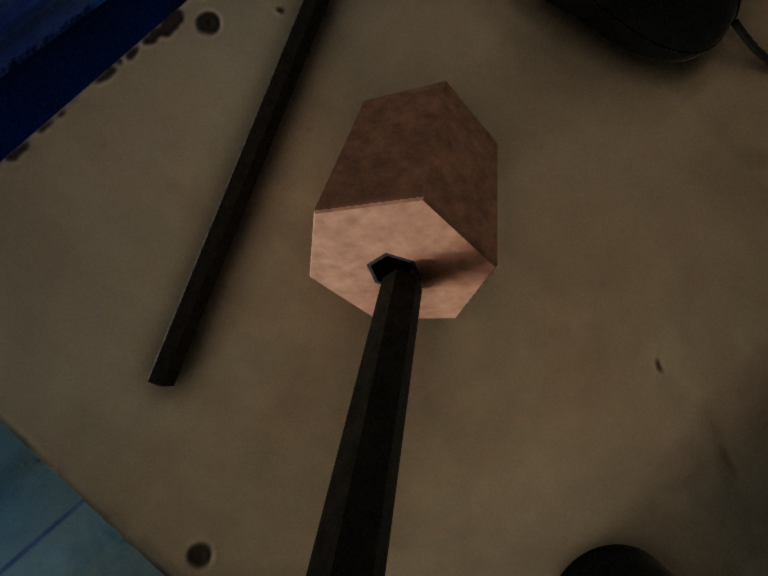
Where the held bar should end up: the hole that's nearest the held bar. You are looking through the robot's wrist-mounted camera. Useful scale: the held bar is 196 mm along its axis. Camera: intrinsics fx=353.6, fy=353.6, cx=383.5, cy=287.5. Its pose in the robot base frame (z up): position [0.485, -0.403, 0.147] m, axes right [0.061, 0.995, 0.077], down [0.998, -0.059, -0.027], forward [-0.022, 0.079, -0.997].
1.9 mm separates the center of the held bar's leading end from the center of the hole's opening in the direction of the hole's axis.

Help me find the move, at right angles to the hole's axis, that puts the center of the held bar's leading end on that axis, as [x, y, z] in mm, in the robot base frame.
[-1.4, -2.4, 0.9]

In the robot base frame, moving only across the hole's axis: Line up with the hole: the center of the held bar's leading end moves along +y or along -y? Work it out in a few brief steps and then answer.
Move right ≈ -2.6 mm, along [0.27, 0.96, 0.10]
Move to the far side ≈ -1.4 mm, along [0.55, -0.06, -0.83]
y: -2.6 × 0.96 + -1.4 × -0.06 = -2.4 mm
Answer: -y

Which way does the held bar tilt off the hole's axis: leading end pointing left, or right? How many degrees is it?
0°

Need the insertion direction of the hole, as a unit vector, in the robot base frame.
[-0.79, 0.28, -0.54]

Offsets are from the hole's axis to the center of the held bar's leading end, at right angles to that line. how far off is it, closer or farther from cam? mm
farther, 1.4 mm

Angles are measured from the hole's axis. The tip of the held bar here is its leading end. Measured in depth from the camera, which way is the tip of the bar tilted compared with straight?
Away from the camera

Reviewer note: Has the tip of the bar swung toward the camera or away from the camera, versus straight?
The tip has swung 10° away from the camera.
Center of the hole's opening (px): (393,272)
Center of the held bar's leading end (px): (402,284)
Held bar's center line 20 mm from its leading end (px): (389,349)
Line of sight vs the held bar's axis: 43°
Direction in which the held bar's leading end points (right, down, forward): [0.17, -0.68, 0.72]
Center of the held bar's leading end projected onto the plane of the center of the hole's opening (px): (403,278)
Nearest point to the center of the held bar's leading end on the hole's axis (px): (392,278)
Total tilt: 10°
